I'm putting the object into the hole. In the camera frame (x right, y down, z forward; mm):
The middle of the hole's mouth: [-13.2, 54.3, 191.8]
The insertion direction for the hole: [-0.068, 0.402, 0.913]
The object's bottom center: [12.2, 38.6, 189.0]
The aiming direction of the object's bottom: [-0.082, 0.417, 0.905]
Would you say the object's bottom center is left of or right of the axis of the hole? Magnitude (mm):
25 mm right

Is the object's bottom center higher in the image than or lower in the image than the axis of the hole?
Higher

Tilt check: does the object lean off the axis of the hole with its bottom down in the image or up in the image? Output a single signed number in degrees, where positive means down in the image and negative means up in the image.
+0.9

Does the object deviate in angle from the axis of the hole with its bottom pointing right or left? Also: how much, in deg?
0.8° left
